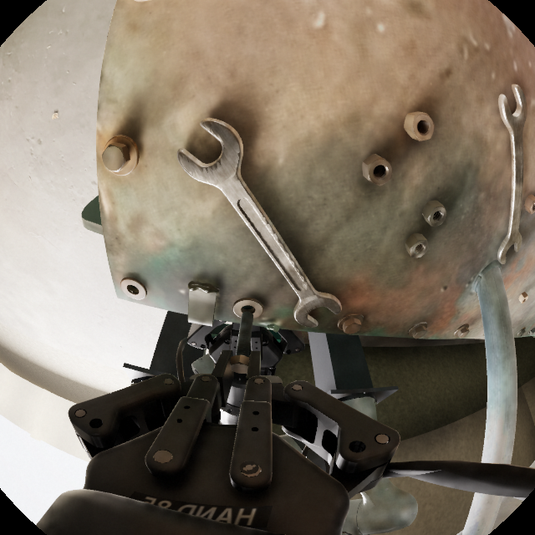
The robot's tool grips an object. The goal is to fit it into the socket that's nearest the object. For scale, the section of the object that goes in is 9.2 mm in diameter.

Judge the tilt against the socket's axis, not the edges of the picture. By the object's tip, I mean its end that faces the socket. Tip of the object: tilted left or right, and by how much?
Right by 3.5°
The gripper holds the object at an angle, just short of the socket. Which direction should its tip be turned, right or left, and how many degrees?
Left, 3.5 degrees
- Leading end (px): (247, 314)
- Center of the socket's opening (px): (248, 310)
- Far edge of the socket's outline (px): (247, 314)
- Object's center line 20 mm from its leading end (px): (244, 336)
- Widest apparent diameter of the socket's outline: 15 px
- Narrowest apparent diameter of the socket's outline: 9 px
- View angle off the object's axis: 50.3°
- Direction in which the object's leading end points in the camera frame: [0.05, -0.62, 0.78]
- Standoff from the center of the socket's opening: 3.3 mm
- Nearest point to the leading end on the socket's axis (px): (247, 313)
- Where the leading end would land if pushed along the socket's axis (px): (247, 311)
